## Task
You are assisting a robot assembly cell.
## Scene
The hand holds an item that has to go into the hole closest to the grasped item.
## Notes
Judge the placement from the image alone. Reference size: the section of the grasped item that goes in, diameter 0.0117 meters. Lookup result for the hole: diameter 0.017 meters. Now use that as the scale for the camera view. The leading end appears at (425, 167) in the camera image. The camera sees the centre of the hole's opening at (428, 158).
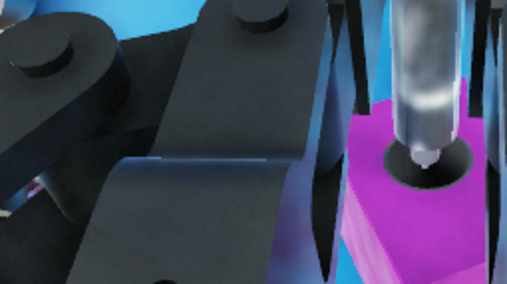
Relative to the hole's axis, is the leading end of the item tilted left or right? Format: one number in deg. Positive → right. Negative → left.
-1
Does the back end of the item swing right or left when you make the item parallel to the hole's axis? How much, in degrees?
1° left
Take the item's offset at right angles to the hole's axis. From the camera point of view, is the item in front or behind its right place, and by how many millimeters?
In front, 8 mm
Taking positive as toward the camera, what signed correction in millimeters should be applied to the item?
-8 mm
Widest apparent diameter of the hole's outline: 83 px
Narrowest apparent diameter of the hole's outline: 58 px
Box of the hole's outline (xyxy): [386, 130, 469, 188]
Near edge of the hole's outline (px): (428, 188)
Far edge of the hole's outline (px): (427, 130)
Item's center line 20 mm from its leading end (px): (425, 86)
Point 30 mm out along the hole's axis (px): (426, 36)
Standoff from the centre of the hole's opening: 5 mm
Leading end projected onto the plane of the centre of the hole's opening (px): (425, 185)
